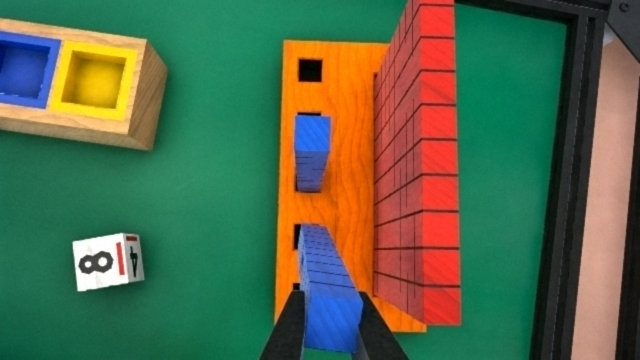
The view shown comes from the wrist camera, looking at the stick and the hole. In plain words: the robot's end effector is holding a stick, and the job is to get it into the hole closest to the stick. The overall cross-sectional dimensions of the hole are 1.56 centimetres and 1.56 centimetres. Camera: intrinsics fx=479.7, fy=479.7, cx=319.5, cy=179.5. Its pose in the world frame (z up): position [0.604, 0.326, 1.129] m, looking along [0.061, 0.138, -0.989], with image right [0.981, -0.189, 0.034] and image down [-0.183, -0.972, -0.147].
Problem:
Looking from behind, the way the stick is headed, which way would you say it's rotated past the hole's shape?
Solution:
Clockwise.
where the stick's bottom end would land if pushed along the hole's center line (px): (311, 238)
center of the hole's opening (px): (306, 236)
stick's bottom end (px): (312, 237)
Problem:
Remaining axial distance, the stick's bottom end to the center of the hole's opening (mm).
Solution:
Hard to tell from nearly end-on: probably 16 to 47 mm. A look from the side would settle it.
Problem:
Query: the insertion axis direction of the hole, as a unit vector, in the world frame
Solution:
[0.00, 0.00, -1.00]
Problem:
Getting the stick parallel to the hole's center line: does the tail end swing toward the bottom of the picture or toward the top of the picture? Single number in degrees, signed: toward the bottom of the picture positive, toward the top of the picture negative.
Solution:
-11
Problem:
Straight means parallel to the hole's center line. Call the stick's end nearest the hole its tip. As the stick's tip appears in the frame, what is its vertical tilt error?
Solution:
Tip tilted up
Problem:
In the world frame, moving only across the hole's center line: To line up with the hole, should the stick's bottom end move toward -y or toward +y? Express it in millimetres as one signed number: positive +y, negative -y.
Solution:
1.8
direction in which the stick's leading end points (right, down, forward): [-0.06, -0.04, 1.00]
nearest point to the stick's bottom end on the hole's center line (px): (306, 234)
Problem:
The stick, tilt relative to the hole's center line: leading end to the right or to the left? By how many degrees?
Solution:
left, 1°
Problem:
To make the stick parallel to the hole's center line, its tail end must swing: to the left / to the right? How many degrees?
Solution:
left, 1°
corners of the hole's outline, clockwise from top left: (293, 223), (320, 223), (319, 250), (293, 249)
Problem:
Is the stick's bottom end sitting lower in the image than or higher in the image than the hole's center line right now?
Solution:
lower
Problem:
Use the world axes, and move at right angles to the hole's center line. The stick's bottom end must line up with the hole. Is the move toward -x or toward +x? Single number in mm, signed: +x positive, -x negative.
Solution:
-2.6
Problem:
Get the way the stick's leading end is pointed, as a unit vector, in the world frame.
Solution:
[0.02, 0.19, -0.98]
